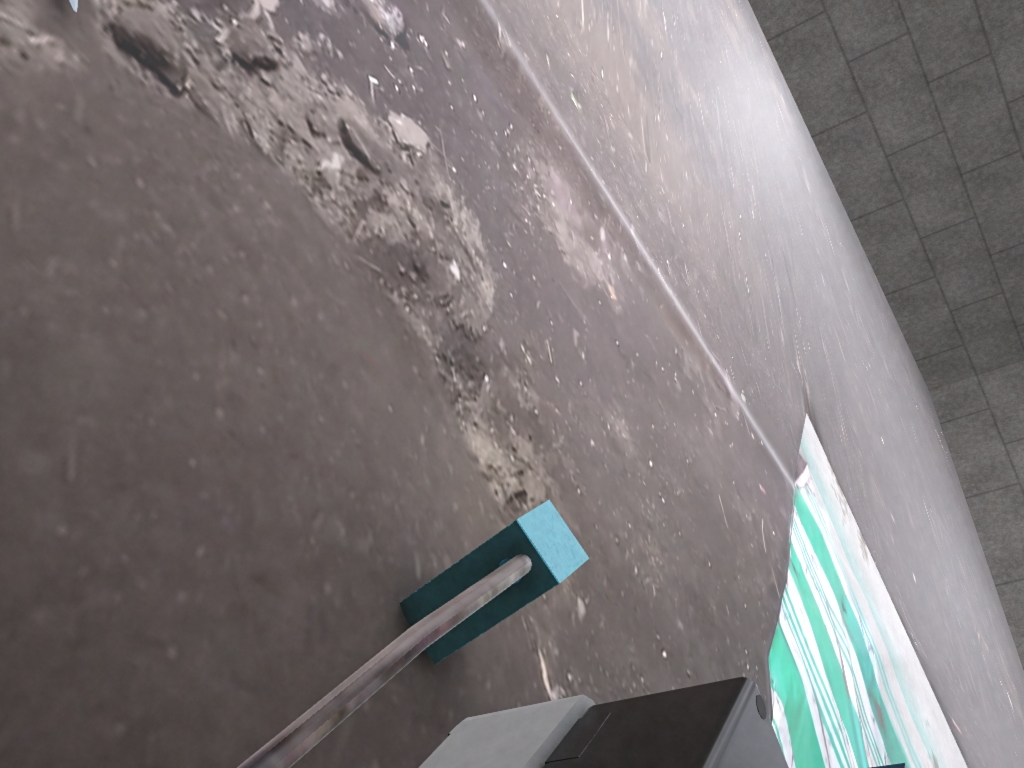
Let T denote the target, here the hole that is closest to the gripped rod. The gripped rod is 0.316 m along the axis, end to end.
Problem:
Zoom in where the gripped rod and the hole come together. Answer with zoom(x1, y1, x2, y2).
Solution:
zoom(470, 510, 570, 610)
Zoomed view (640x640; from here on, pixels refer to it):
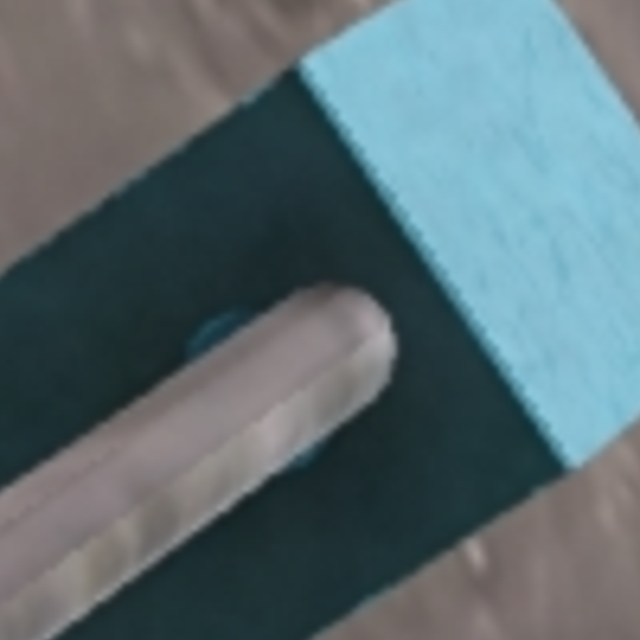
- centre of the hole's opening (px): (258, 392)
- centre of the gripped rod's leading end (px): (350, 333)
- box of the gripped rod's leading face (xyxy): [297, 277, 403, 390]
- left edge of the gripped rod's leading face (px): (296, 326)
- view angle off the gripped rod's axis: 30 degrees
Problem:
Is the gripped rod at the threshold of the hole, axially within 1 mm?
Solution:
yes
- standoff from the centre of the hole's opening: 0.0 mm
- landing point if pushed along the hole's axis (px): (350, 333)
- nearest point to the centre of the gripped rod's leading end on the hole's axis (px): (258, 392)
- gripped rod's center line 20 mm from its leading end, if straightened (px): (206, 438)
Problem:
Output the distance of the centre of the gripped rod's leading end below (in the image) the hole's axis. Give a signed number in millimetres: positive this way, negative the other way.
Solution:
-4.4
